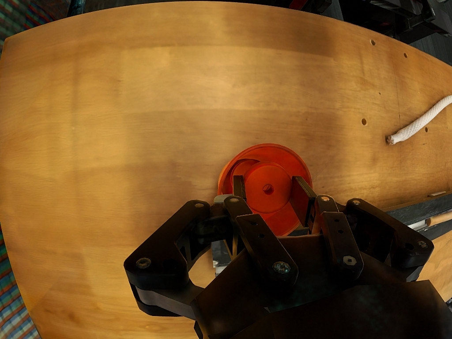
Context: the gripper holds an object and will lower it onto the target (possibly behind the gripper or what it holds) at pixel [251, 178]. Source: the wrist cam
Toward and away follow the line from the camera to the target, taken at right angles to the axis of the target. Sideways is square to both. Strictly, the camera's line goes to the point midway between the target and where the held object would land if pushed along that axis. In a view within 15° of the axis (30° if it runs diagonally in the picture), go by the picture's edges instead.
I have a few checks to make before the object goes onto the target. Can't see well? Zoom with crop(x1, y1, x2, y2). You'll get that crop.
crop(200, 130, 300, 230)
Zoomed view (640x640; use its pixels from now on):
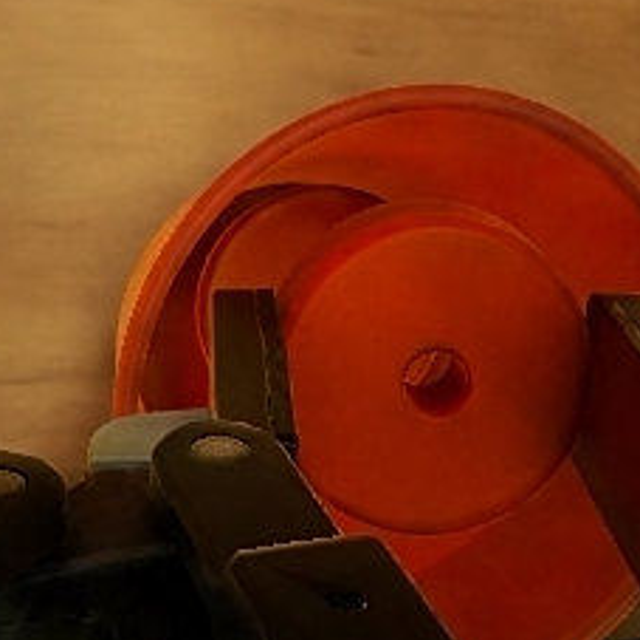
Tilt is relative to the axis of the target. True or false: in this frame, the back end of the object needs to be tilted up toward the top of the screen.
True
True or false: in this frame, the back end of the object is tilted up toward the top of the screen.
False
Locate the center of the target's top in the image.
x=327, y=309
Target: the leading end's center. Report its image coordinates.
x=419, y=355
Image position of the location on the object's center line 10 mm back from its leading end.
x=435, y=378
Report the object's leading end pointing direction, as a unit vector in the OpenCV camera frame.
[-0.01, -0.18, 0.98]
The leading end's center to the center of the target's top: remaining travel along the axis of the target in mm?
Hard to tell from nearly end-on: probably 32 to 55 mm. A side view would settle it.
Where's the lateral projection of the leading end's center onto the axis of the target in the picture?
x=414, y=351
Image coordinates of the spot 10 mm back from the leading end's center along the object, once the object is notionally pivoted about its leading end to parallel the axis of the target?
x=445, y=368
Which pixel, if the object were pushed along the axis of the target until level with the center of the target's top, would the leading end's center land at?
x=332, y=313
